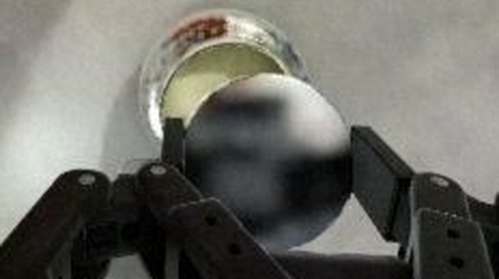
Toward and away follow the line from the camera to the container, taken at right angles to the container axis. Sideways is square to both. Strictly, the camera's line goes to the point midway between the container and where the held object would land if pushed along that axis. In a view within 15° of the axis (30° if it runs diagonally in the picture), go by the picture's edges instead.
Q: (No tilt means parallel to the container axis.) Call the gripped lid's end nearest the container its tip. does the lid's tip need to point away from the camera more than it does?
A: no
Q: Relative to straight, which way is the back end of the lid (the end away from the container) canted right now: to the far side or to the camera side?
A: Camera side
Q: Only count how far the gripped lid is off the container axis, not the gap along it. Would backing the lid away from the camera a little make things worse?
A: Yes
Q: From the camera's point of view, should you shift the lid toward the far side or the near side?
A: The near side
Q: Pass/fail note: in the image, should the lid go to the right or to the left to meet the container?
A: To the left
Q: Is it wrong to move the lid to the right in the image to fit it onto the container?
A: Yes
